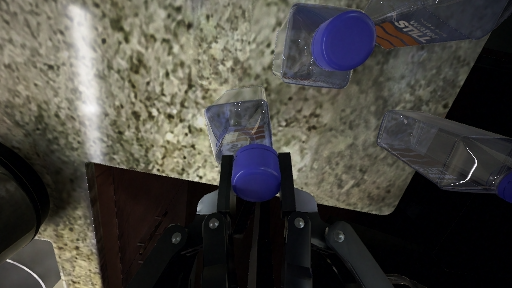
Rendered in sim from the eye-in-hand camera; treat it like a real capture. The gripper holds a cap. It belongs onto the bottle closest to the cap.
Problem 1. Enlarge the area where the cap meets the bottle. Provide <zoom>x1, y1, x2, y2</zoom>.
<zoom>180, 100, 320, 240</zoom>
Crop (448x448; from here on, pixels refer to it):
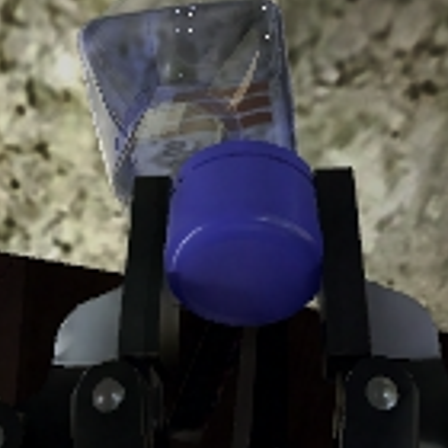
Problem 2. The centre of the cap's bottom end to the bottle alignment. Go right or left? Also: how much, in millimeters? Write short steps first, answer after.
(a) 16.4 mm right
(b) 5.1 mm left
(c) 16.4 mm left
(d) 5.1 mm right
Leading end at (245, 198), bottle at (170, 185)
Gap along the axis ≈ 4.8 mm
Pushed straight on, it lands at (245, 188)
Its miss has a component of 75.0 px right
Scale that way ≈ 4.57 px/mm
Offset = 75.0 / 4.57 = 16.4 mm
So: c
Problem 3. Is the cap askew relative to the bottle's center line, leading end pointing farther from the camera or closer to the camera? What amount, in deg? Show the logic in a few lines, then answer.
Leading end at (245, 198)
20 mm back along its center line: (245, 270)
If it were straight, that would be at (244, 248)
The difference has a component of 24.6 px farther from the camera
At about 4.66 px/mm, that's 24.6 / 4.66 = 5.3 mm
Its back end leans asin(5.3 / 20) = 15° that way, so its leading end points closer to the camera
So: 15° closer
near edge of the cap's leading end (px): (258, 140)
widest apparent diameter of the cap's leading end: 149 px
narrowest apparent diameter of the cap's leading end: 110 px
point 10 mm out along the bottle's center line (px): (164, 206)
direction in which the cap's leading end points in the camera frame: [0.00, -0.60, 0.80]
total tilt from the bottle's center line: 16°
